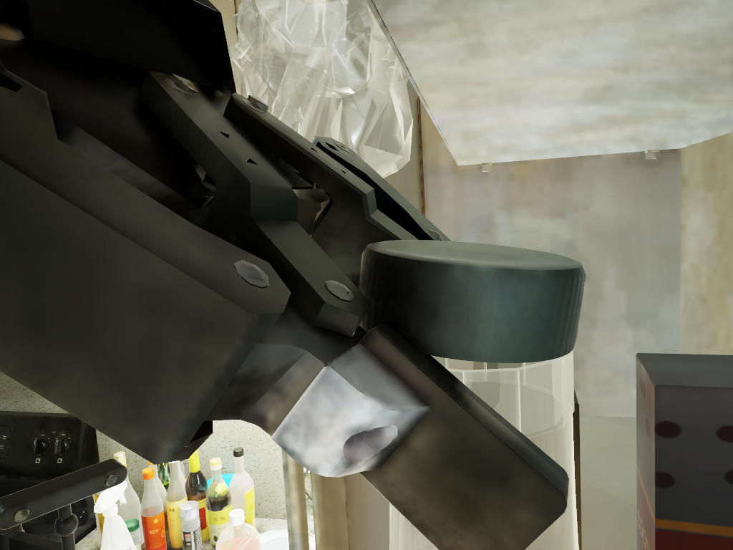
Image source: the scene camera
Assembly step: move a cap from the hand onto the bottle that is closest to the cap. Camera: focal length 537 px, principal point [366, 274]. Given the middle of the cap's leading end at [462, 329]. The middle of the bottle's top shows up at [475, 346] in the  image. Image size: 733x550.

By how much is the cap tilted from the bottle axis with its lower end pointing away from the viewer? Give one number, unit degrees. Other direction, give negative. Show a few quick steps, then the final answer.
If it were straight, the cap would be seen about 78° from end-on
It's seen about 76° from end-on
Its top leans 78 - 76 = 2° toward the viewer, so its lower end points away from the viewer
Answer: 2
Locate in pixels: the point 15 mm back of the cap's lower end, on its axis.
[469, 253]
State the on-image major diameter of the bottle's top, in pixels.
185 px
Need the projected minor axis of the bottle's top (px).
45 px
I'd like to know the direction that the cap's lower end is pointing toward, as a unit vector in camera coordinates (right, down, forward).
[-0.07, 0.98, 0.17]
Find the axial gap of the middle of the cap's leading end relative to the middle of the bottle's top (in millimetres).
3.4 mm
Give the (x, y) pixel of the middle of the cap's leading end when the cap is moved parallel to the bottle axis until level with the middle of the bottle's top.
[462, 346]
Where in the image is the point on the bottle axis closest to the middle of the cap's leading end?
[474, 328]
